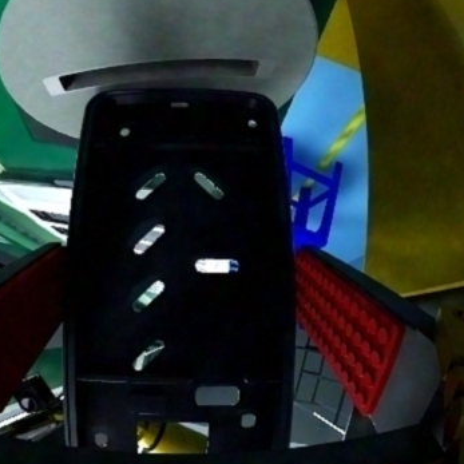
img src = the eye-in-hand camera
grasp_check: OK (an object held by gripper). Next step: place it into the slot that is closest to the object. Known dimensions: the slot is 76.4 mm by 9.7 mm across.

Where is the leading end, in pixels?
(181,93)
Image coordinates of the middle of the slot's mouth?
(158,69)
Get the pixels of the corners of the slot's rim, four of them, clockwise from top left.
(57,76), (260,60), (255,76), (65,91)
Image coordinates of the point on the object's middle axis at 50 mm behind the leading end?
(180,205)
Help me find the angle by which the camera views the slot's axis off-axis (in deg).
44°
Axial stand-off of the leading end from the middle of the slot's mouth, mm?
4.9 mm
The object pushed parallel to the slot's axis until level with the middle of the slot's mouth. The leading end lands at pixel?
(180,84)
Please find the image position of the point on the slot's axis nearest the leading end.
(159,78)
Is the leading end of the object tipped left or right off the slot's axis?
right
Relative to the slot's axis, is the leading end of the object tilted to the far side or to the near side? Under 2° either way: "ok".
ok
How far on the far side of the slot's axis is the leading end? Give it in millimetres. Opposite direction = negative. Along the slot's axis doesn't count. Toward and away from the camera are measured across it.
10.0
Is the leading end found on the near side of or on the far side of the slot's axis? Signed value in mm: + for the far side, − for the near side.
10.0
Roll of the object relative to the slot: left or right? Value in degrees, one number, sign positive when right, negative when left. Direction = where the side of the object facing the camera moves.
1
